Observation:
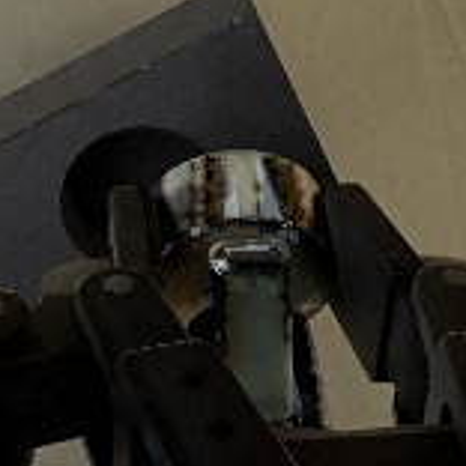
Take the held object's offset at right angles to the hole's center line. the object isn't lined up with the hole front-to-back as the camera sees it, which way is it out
forward, toward the camera
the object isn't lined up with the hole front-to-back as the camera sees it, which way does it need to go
back, away from the camera
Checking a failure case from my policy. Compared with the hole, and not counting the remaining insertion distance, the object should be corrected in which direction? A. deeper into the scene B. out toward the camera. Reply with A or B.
A
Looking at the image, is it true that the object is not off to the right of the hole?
No
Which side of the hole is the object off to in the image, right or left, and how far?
Right, 18.0 mm
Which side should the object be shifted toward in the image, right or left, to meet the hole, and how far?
Left, 18.0 mm
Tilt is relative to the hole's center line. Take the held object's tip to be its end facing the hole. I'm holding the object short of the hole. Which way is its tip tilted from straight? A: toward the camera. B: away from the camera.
A
